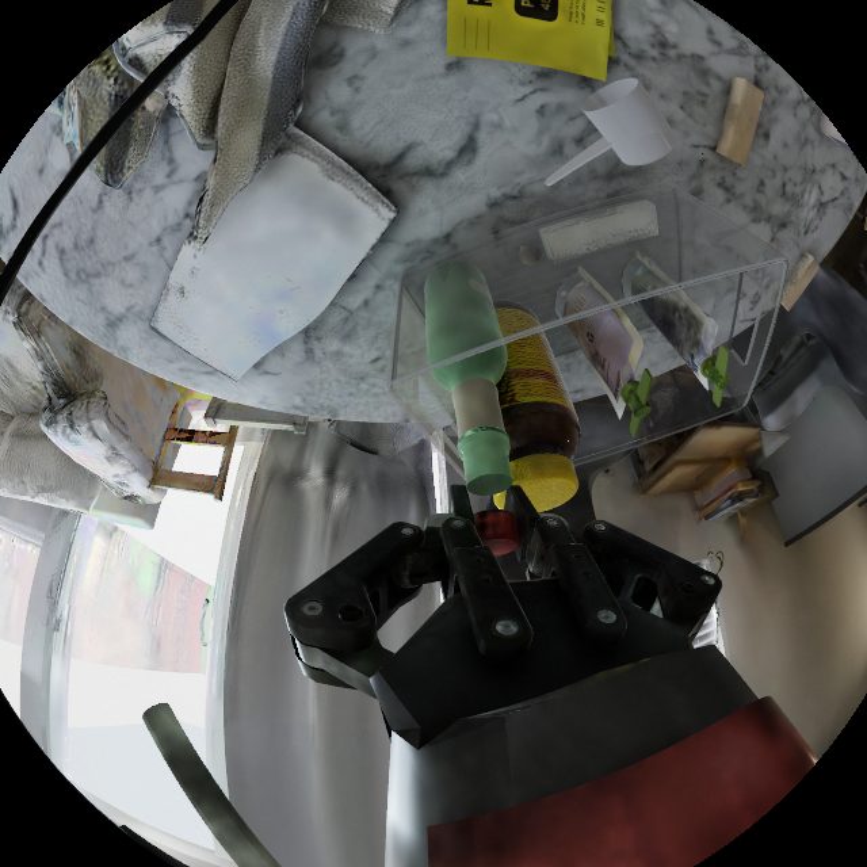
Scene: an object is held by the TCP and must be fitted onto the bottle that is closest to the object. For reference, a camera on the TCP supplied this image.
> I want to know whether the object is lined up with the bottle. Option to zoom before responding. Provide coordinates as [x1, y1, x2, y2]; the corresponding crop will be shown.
[430, 460, 570, 600]
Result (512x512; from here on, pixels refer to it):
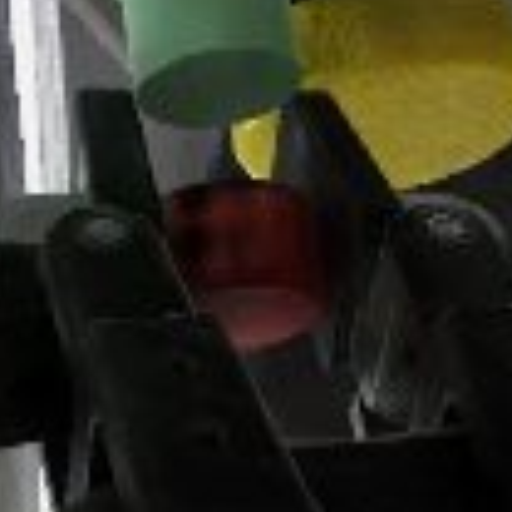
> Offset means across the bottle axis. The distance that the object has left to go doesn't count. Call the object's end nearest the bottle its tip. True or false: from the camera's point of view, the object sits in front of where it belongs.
False
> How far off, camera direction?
3 mm too far from the camera.
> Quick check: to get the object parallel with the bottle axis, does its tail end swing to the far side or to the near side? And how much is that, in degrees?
4° to the far side
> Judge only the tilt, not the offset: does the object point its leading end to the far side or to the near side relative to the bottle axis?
Far side
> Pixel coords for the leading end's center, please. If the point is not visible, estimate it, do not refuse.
x=218, y=222
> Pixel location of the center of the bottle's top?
x=219, y=91
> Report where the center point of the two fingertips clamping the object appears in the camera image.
x=194, y=150
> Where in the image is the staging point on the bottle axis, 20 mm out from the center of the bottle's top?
x=240, y=238
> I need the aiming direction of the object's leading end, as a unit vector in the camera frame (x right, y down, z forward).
[-0.02, -0.76, 0.65]
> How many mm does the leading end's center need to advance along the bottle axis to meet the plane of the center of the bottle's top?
16 mm
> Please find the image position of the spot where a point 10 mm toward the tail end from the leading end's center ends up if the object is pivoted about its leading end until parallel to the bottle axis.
x=227, y=299
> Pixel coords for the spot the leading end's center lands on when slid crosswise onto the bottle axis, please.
x=236, y=211
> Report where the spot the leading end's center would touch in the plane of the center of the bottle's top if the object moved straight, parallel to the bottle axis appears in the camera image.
x=202, y=104
